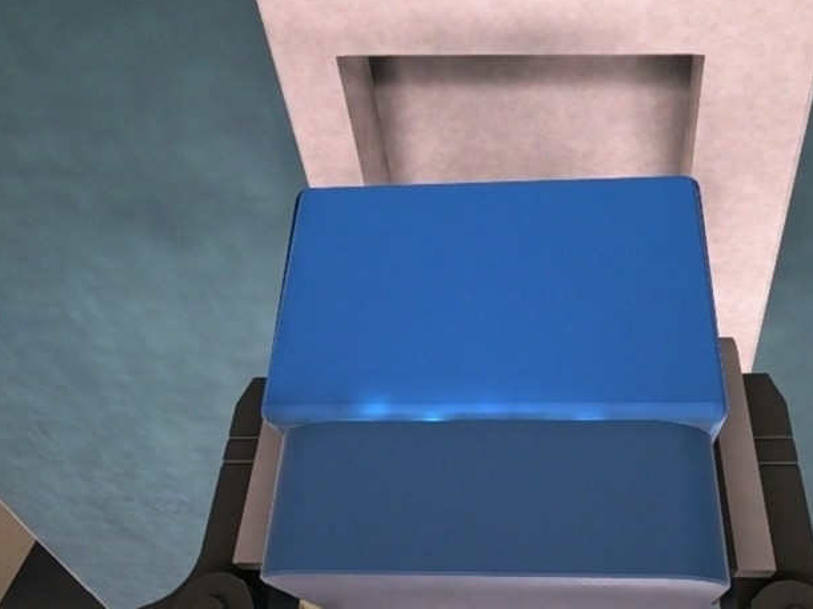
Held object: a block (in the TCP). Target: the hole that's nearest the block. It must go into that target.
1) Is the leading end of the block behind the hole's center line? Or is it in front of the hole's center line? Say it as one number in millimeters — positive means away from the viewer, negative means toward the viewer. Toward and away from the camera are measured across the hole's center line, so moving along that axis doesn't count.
-0.1

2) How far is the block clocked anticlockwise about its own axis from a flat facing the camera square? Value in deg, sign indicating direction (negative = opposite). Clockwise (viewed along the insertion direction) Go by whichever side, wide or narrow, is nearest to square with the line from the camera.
4.4

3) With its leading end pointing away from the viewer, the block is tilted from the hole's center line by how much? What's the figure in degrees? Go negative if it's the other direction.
-15.9

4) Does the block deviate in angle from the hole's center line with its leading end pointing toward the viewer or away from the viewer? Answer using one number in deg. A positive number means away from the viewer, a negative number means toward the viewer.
-15.9

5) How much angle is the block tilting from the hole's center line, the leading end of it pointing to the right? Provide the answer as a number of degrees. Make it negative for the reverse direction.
-7.0
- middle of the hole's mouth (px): (522, 198)
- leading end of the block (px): (507, 277)
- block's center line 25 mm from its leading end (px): (505, 404)
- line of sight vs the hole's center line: 39.7°
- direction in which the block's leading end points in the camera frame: [0.03, -0.85, 0.53]

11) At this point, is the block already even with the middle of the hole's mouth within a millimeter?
no
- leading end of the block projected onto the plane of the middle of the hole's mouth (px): (519, 198)
